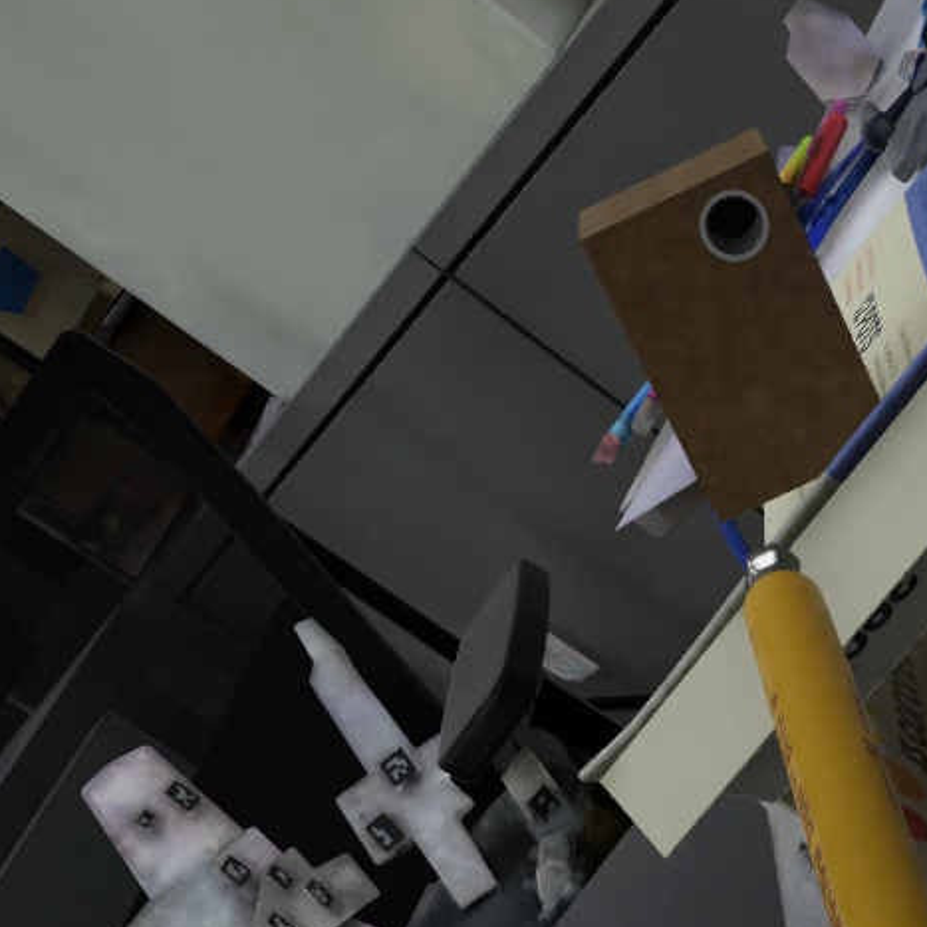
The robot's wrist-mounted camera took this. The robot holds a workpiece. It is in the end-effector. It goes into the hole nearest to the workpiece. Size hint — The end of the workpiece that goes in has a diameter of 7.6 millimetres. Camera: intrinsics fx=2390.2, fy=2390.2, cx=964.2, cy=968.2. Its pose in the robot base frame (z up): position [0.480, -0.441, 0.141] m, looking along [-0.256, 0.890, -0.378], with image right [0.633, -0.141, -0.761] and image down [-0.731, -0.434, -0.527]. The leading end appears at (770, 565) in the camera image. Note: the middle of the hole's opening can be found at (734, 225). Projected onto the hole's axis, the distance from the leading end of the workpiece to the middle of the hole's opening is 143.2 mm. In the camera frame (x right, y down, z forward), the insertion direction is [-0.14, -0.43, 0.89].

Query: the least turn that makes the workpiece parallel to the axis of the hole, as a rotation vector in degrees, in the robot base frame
[-4, 0, 1]
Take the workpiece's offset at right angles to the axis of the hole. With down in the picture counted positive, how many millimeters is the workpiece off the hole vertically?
10 mm
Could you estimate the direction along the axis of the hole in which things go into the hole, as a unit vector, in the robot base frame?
[0.00, 1.00, 0.00]
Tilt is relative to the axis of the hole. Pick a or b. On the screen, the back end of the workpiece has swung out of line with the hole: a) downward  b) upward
a
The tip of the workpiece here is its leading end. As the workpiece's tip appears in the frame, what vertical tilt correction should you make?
Tip tilted down
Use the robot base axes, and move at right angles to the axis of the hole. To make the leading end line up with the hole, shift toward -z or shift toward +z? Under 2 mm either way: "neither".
+z
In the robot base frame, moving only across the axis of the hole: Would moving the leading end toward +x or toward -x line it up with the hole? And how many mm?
11 mm +x
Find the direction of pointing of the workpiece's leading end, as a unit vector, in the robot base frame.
[0.02, 1.00, 0.07]
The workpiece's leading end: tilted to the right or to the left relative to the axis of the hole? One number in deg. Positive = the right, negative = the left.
-2
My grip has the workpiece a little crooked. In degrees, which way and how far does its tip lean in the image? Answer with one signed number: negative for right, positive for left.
2°
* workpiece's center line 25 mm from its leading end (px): (801, 662)
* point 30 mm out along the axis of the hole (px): (746, 260)
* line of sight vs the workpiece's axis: 21°
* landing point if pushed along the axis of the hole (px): (704, 294)
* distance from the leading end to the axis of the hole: 11 mm
